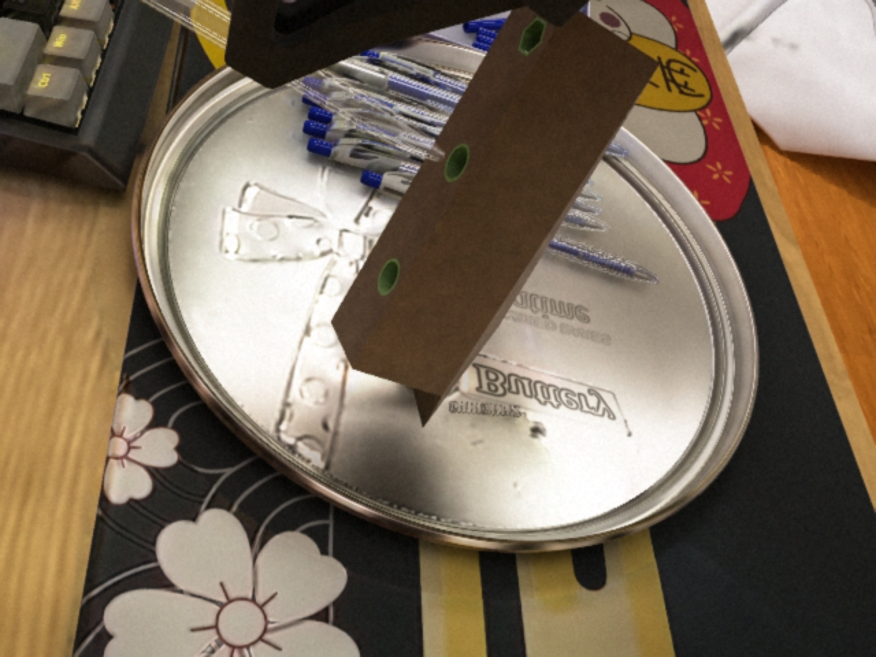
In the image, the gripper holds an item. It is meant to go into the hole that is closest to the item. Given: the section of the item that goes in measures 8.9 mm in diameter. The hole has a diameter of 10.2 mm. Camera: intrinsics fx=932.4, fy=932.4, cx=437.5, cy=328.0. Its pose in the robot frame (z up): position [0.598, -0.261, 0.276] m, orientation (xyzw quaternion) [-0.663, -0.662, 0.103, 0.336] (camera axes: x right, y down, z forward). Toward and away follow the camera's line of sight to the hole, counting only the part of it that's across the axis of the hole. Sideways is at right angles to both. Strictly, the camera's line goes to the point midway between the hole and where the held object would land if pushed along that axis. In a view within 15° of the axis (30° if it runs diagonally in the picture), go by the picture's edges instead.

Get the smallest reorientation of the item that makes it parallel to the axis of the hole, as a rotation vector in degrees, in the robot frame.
[3, 1, 3]
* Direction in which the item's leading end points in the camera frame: [0.77, 0.36, 0.53]
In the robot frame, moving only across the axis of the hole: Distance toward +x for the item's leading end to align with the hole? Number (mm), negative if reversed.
-2.2
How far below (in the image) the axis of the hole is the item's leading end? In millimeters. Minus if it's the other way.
0.4
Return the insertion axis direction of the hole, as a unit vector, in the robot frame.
[0.00, 0.95, -0.32]
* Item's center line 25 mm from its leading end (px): (371, 116)
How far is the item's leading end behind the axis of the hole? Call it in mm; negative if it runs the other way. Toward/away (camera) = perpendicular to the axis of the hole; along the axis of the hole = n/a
-2.4
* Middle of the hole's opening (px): (456, 162)
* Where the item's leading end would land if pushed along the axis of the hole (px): (459, 165)
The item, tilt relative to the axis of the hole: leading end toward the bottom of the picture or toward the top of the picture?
Down
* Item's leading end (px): (441, 156)
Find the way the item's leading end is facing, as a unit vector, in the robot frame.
[0.06, 0.93, -0.37]
